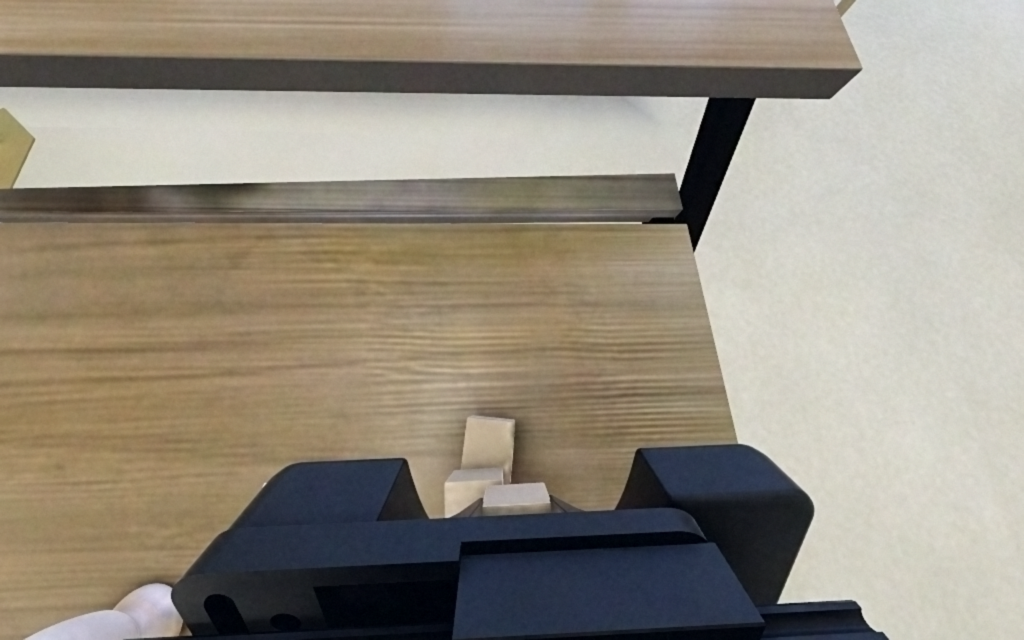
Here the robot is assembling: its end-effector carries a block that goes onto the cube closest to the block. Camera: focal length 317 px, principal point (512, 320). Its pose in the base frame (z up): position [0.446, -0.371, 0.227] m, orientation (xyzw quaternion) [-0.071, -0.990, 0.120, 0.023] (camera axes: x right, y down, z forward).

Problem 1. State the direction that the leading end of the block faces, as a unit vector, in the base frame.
[-0.02, -0.02, -1.00]

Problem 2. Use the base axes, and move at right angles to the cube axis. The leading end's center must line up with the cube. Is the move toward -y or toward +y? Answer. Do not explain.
-y

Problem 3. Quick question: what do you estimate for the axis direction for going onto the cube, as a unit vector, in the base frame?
[0.00, 0.00, -1.00]

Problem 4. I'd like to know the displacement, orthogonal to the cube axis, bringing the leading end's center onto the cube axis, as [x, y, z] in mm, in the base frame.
[20.3, -4.0, 0.0]
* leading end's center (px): (516, 516)
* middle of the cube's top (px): (474, 513)
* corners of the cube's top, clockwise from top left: (444, 482), (503, 478), (505, 546), (443, 550)
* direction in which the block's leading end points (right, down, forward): [-0.02, 0.22, 0.98]
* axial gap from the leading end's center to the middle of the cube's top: 1.6 mm
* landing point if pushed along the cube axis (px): (516, 515)
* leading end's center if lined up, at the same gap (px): (473, 514)
